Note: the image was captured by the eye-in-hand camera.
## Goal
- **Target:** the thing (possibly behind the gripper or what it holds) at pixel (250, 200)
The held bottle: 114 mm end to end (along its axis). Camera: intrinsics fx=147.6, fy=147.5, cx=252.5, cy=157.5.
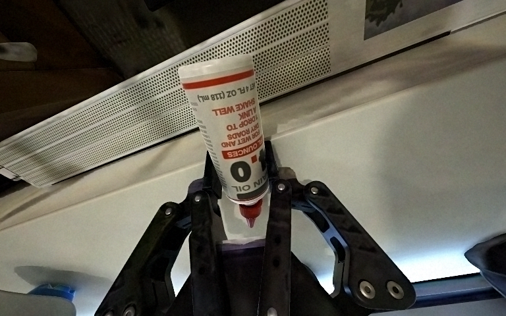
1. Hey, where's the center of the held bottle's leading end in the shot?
(250, 197)
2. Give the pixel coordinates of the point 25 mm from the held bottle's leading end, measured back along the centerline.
(245, 178)
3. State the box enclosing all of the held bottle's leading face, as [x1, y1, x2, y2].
[240, 190, 259, 205]
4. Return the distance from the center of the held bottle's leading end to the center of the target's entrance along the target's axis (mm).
3.4
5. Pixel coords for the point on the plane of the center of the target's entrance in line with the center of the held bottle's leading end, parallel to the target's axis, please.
(250, 199)
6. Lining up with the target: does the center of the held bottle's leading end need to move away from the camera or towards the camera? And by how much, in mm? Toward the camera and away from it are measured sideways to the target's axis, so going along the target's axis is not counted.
0.1 mm towards
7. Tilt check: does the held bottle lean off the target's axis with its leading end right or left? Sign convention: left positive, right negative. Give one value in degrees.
-9
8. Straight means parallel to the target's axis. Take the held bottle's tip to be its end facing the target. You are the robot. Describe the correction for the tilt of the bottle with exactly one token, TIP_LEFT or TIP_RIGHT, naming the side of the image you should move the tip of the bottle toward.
TIP_LEFT
